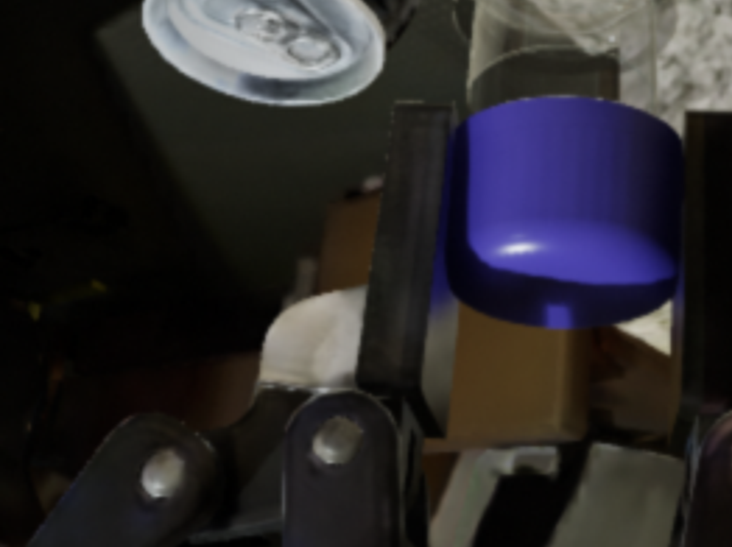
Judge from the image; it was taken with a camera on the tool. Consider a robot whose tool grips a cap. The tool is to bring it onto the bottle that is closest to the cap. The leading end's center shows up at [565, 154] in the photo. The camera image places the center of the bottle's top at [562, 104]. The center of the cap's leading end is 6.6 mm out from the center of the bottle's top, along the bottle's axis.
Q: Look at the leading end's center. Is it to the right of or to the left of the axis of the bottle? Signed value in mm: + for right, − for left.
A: 0.7
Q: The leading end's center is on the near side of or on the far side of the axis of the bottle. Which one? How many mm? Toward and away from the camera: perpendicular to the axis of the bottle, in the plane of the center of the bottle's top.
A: far side, 1.7 mm
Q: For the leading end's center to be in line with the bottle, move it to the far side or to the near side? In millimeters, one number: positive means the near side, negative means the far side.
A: 1.7
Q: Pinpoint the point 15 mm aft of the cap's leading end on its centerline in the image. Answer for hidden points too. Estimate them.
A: [562, 261]
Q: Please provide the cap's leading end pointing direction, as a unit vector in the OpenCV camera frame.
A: [0.06, -0.84, 0.55]
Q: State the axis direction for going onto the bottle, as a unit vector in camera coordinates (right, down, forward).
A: [0.07, -0.83, 0.56]
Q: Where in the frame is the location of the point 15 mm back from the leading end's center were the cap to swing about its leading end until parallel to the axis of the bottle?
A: [561, 260]
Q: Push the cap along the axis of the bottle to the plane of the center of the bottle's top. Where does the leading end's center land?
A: [567, 111]
